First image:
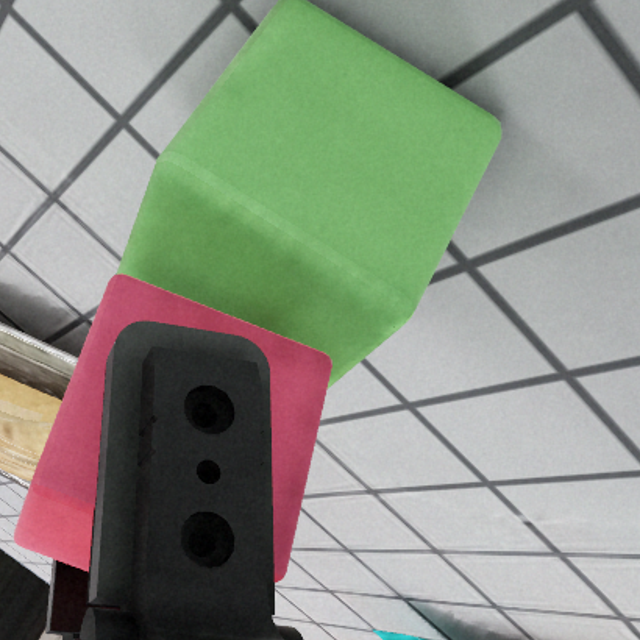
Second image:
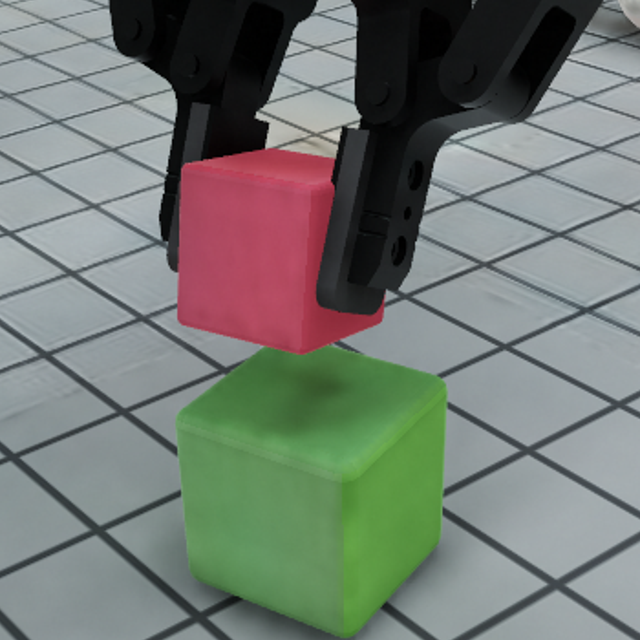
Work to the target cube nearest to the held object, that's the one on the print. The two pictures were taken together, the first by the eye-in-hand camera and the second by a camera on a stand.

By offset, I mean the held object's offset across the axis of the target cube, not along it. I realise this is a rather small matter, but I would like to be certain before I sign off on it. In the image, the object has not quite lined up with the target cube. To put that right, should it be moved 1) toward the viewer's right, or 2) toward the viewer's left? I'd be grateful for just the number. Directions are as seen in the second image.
1

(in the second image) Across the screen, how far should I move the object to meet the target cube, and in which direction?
7 mm to the right

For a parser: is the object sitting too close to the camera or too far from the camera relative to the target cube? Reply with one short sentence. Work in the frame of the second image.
It is too far from the camera.

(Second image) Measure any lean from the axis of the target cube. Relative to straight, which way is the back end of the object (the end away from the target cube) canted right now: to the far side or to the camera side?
Far side

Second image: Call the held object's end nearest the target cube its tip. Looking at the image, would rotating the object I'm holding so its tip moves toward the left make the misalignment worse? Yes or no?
Yes

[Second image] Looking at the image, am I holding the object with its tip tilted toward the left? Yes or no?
Yes
